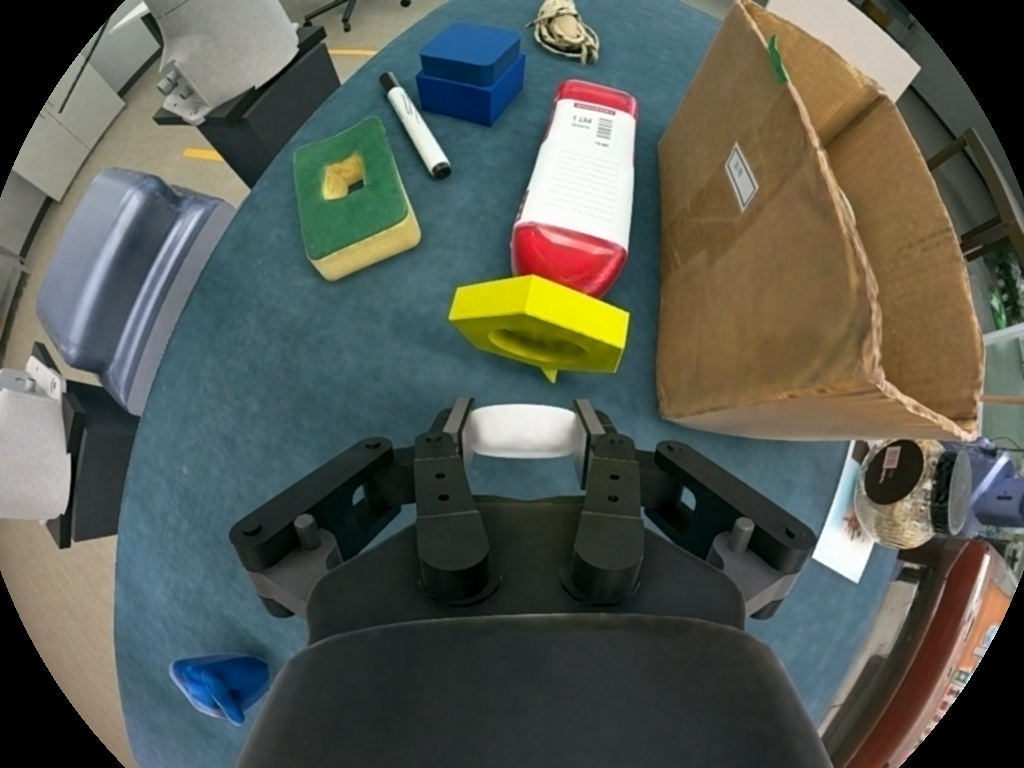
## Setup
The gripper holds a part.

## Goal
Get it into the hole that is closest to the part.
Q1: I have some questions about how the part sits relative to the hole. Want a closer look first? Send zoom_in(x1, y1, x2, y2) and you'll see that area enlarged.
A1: zoom_in(450, 300, 670, 520)
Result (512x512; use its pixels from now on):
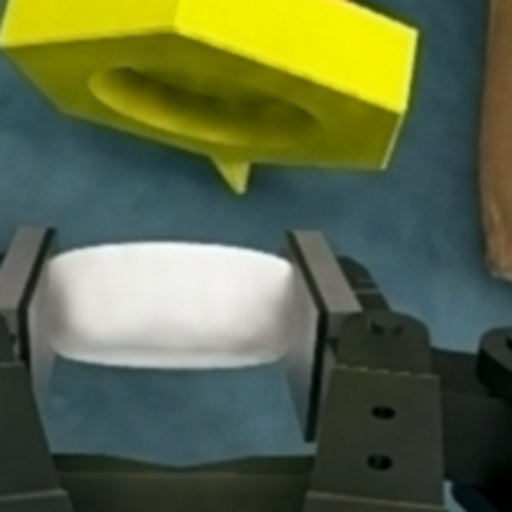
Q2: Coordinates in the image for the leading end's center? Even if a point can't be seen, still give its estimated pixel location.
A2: (171, 270)
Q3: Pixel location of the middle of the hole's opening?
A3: (206, 111)
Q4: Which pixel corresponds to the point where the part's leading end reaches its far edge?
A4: (169, 291)
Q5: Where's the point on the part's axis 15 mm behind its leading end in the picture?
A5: (169, 359)
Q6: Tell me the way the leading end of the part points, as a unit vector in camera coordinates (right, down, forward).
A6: [0.03, -0.96, 0.28]
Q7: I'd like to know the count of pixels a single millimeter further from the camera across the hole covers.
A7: 1.5
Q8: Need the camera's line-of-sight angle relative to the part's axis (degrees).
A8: 79°
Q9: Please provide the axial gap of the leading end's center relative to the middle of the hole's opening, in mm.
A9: 28.1 mm
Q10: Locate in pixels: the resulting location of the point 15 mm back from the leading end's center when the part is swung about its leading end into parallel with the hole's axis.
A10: (151, 357)
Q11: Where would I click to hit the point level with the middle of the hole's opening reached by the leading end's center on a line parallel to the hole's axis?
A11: (206, 111)
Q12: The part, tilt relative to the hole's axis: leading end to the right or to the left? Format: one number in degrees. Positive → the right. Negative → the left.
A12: -11
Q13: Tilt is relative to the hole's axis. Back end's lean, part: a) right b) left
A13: a
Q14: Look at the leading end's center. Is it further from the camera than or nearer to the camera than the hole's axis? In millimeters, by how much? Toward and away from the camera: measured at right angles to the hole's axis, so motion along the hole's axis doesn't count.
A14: Further, 0.1 mm
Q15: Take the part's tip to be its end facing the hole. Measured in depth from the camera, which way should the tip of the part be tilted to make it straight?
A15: Toward the camera
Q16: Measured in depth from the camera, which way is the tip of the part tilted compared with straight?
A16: Away from the camera
